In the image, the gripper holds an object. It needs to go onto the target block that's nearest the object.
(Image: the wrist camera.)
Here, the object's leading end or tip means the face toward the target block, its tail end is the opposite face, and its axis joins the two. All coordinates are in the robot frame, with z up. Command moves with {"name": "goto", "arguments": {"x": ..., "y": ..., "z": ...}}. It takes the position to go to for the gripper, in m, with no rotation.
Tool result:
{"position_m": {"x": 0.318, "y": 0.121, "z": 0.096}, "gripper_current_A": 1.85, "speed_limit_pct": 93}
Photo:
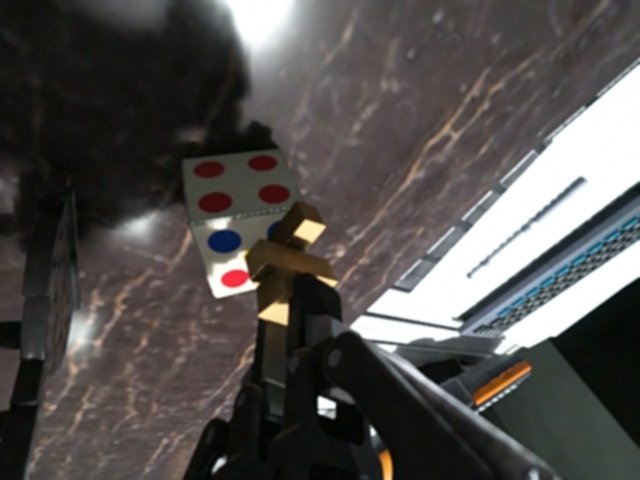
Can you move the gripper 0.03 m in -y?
{"name": "goto", "arguments": {"x": 0.318, "y": 0.091, "z": 0.096}}
